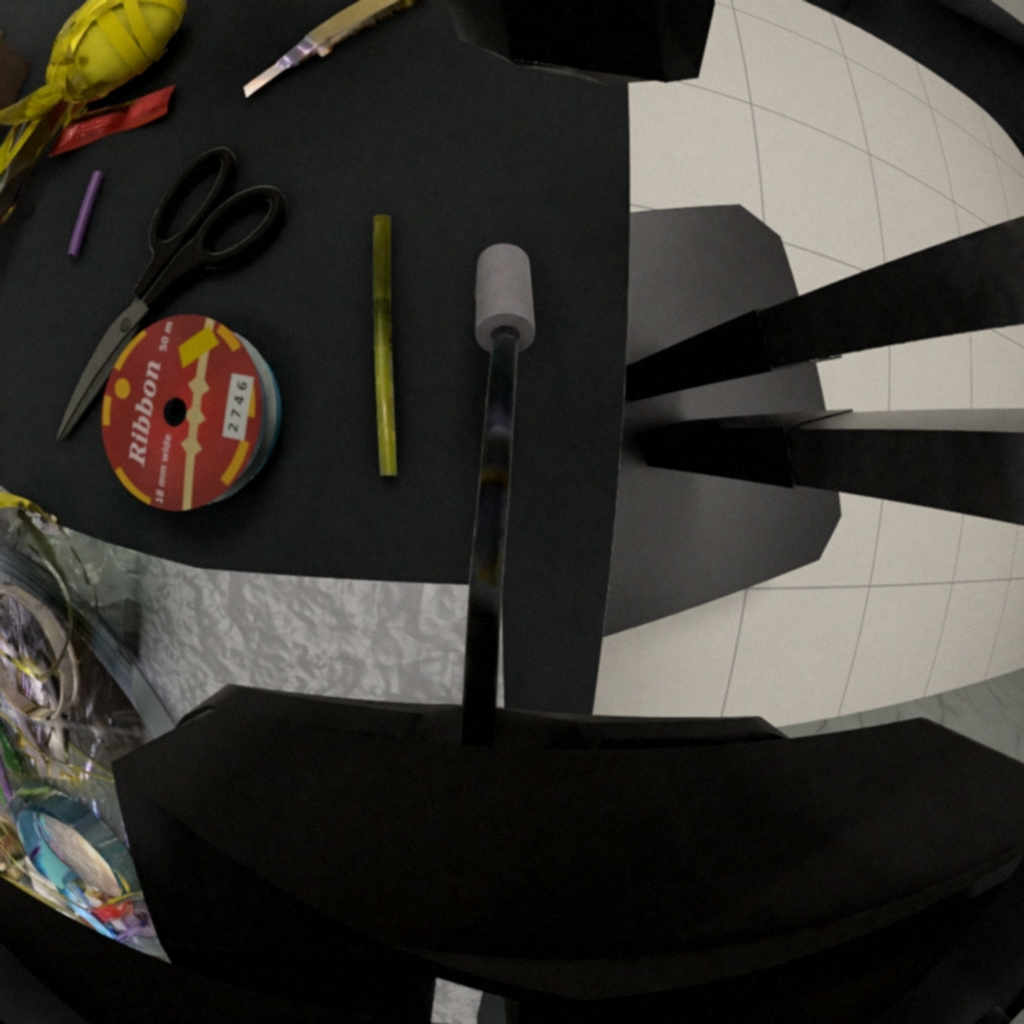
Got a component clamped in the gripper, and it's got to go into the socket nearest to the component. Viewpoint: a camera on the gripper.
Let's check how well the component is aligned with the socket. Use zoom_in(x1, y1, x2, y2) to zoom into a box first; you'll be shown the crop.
zoom_in(460, 270, 580, 390)
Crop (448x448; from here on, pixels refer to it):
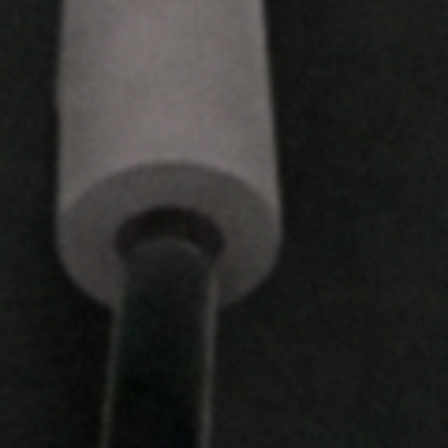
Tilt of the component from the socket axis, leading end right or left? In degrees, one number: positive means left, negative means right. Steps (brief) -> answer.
Leading end at (169, 260)
10 mm back along its center line: (161, 352)
If it were straight, that would be at (171, 347)
The difference has a component of 9.5 px left
At about 12.77 px/mm, that's 9.5 / 12.77 = 0.7 mm
Its back end leans asin(0.7 / 10) = 4° that way, so its leading end points right
Answer: -4
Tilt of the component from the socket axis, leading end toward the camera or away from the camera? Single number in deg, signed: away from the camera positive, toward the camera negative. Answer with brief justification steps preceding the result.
If it were straight, the component would be seen about 44° from end-on
It's seen about 47° from end-on
Its back end leans 47 - 44 = 3° away from the camera, so its leading end points toward the camera
Answer: -3
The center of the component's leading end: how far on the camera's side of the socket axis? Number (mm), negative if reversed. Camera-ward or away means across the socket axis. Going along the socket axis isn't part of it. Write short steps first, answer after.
Leading end at (169, 260), socket at (169, 242)
Gap along the axis ≈ 1.6 mm
Pushed straight in, it lands at (168, 246)
Its miss has a component of 4.4 px away from the camera
Scale that way ≈ 8.71 px/mm
Offset = 4.4 / 8.71 = 0.5 mm
Answer: -0.5
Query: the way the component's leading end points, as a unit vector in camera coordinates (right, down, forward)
[0.05, -0.91, 0.40]
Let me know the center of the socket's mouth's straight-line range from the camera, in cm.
16.0 cm
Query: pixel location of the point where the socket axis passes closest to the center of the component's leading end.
(169, 255)
